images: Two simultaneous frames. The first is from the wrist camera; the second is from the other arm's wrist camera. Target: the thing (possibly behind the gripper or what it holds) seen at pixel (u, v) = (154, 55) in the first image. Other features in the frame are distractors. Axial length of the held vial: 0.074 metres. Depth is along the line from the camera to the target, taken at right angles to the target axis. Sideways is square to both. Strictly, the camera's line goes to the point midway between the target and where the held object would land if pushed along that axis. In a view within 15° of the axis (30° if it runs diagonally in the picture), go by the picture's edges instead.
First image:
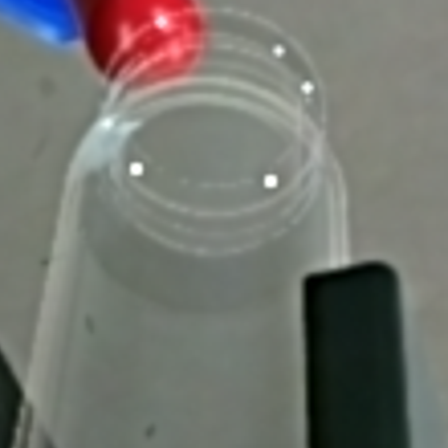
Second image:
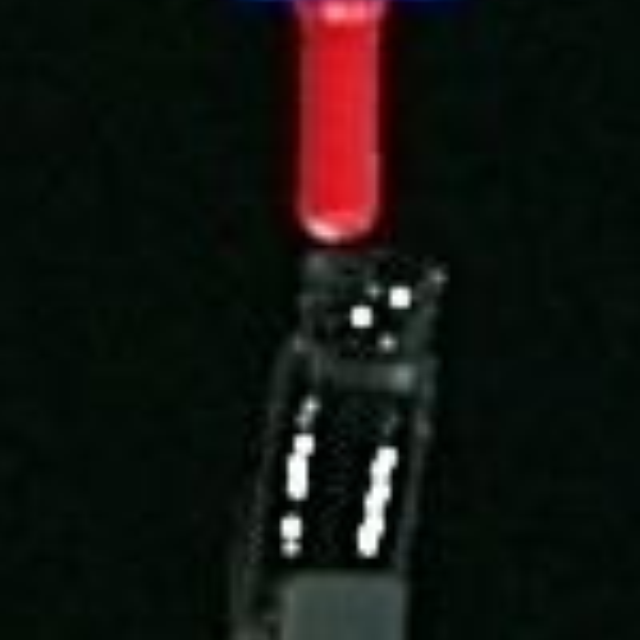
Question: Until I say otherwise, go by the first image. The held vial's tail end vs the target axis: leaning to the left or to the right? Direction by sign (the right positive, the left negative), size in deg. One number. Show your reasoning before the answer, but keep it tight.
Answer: Leading end at [213, 106]
50 mm back along its center line: [190, 418]
If it were straight, that would be at [363, 400]
The difference has a component of 162.0 px to the left
At about 12.23 px/mm, that's 162.0 / 12.23 = 13.2 mm
Its tail end leans asin(13.2 / 50) = 15° that way, so its leading end points to the right
=> -15
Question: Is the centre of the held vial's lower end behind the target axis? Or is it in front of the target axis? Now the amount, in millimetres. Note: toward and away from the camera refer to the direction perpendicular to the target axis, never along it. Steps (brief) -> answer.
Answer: The first image: leading end at [213, 106], target at [154, 55]
The second image: leading end at [373, 264], target at [336, 236]
Let g be the gap along the axis, d the offset away from the first image's camera, and s the offset to the right in the first image
s ≈ 3.1 mm
In the first image it looks 7.3 mm out along the axis: 0.5 g + 0.87 d - 0.02 s = 7.3
In the second image it looks 4.8 mm out along the axis: 1.0 g + 0.03 s = 4.8
Solving: g = 4.7 mm, d = 5.8 mm
=> 5.8 mm behind
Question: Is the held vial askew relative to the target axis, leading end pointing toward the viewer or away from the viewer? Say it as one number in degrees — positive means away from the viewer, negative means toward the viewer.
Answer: 6
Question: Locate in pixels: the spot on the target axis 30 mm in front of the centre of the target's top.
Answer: [227, 207]
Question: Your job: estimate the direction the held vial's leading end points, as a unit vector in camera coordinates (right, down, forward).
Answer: [-0.02, -0.64, 0.77]
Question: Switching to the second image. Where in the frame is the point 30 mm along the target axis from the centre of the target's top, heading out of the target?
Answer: [334, 408]
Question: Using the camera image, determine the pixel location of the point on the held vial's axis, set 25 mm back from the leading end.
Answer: [351, 399]
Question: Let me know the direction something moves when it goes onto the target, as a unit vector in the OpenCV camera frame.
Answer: [0.00, -1.00, -0.04]
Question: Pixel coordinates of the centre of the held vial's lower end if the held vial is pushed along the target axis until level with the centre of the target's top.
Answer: [373, 237]
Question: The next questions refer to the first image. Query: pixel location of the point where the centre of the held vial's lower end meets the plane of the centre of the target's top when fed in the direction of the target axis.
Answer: [202, 85]
